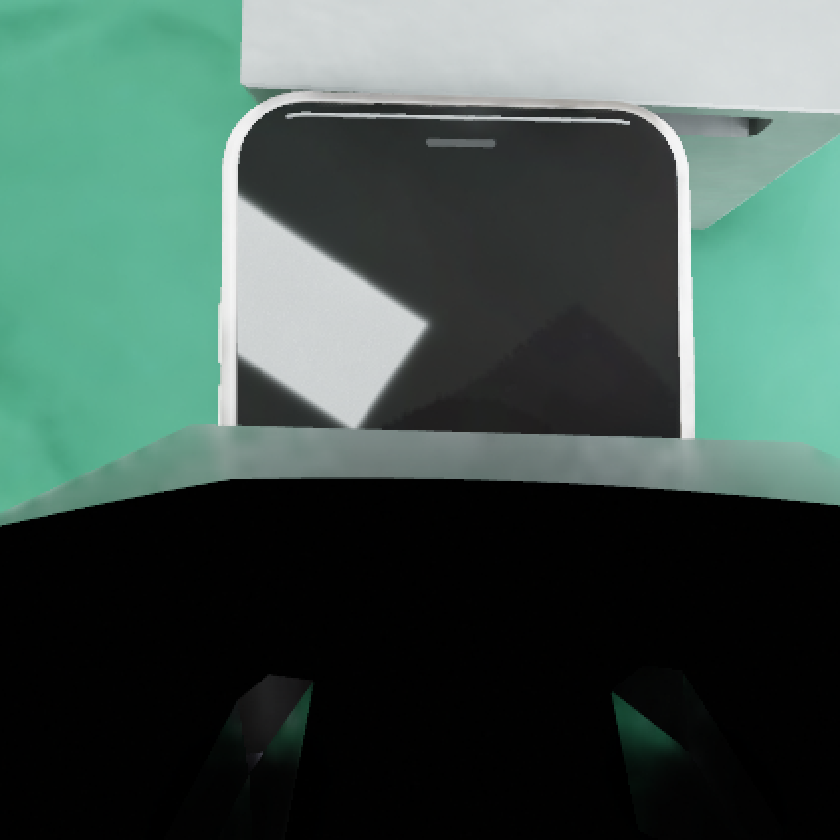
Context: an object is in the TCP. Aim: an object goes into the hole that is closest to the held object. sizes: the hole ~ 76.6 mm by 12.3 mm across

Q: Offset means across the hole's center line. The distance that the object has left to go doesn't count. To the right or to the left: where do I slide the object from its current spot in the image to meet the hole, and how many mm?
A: To the right, 16 mm
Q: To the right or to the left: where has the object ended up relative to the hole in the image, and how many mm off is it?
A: To the left, 16 mm
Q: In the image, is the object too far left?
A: Yes
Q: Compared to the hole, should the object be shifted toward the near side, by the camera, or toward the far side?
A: Toward the far side, 11 mm.
